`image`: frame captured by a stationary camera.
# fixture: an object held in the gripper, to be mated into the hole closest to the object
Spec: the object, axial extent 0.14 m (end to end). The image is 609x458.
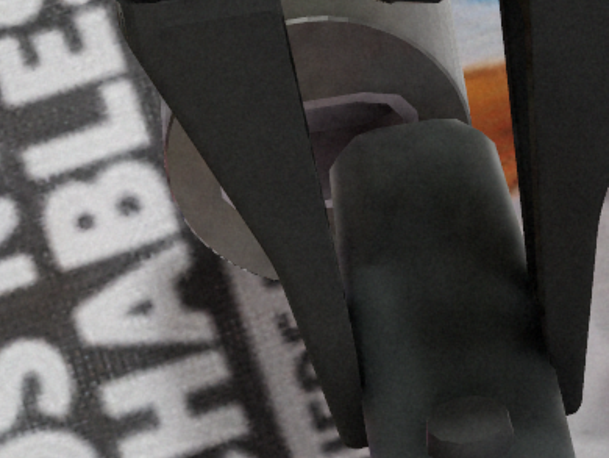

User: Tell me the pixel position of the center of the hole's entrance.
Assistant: (319, 154)
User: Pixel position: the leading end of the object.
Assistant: (409, 151)
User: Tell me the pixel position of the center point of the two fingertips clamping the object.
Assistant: (460, 419)
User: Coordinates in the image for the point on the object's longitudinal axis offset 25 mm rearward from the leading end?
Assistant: (426, 239)
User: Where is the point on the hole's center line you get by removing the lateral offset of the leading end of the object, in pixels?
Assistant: (322, 184)
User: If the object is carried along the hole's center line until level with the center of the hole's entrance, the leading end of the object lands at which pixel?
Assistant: (405, 122)
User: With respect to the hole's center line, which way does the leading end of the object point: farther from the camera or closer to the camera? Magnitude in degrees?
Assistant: 1° closer
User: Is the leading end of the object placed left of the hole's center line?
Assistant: no
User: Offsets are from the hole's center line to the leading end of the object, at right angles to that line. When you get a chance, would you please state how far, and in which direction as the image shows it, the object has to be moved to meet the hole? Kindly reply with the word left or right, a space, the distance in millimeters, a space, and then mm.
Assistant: left 13.4 mm
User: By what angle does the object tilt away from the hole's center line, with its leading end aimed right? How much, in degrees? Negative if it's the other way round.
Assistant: -1
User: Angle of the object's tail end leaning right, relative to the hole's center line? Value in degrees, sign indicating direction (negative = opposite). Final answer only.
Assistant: 1
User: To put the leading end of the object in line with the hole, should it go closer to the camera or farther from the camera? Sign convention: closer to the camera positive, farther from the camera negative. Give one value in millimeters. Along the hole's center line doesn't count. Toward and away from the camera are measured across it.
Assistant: -3.6
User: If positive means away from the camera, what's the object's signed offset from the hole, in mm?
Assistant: -3.6 mm
